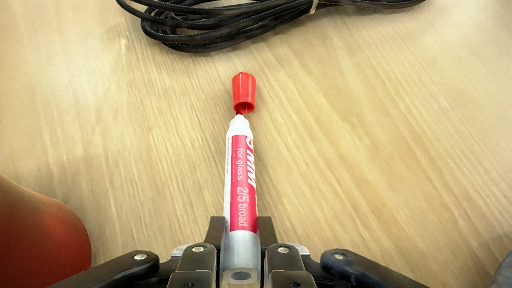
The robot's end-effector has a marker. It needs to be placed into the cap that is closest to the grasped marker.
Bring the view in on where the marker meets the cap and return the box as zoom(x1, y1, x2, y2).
zoom(180, 70, 280, 170)
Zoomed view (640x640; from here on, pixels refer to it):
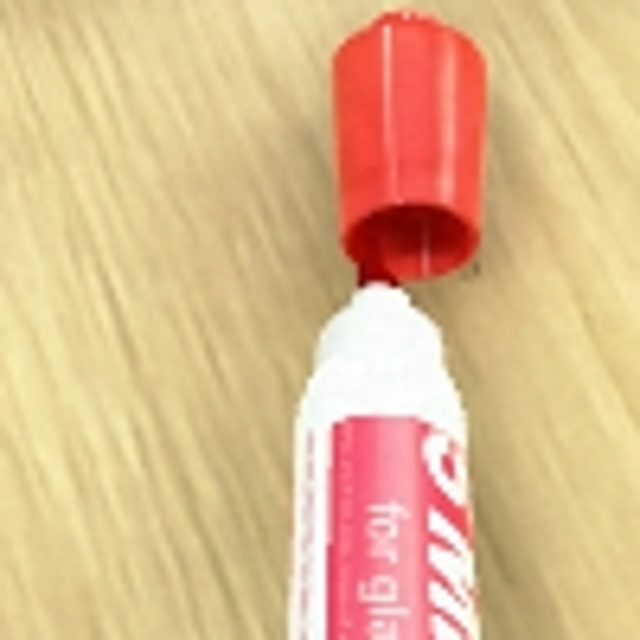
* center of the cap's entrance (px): (410, 242)
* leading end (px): (372, 264)
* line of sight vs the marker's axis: 40°
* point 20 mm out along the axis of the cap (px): (412, 402)
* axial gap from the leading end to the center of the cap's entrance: 4.0 mm
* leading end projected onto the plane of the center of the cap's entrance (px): (372, 233)
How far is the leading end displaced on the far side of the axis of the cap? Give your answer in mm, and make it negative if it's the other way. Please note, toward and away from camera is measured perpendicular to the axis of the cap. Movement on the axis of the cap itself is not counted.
-1.6
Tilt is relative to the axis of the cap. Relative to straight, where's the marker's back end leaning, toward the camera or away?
It's leaning toward the camera.
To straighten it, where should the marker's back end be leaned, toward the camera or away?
It should be leaned away from the camera.
